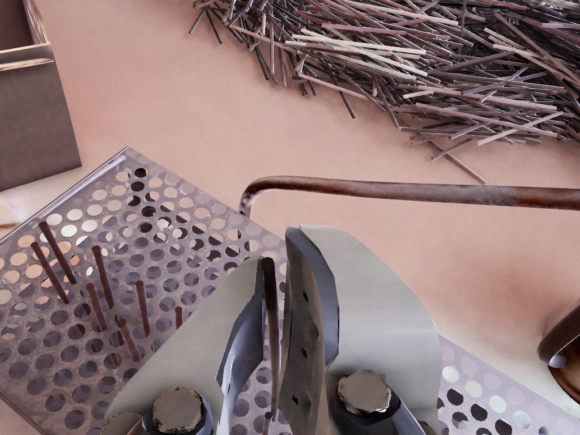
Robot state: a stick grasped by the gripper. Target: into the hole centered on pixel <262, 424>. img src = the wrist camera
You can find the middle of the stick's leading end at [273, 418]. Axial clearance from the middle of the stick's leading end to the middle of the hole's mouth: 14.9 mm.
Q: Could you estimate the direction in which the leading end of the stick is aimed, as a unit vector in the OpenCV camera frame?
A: [-0.01, 0.61, 0.79]
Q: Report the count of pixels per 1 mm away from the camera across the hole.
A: 2.4
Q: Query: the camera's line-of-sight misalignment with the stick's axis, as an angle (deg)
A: 16 deg
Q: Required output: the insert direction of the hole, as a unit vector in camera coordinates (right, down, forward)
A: [-0.10, 0.62, 0.78]
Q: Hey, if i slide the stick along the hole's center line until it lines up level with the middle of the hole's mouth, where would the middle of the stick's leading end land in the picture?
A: [271, 428]
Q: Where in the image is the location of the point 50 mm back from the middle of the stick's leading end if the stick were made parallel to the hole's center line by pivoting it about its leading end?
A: [285, 373]
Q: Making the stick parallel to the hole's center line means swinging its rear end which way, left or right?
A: Right
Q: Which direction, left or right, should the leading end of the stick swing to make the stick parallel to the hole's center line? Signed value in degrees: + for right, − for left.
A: -5
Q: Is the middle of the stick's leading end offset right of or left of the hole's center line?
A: Right
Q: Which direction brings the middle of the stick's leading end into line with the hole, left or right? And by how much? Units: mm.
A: Left, 4.1 mm
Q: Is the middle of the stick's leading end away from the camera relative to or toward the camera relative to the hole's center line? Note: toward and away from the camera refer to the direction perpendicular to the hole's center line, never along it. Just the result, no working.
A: Toward
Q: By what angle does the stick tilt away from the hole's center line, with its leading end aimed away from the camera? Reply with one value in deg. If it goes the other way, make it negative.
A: 1
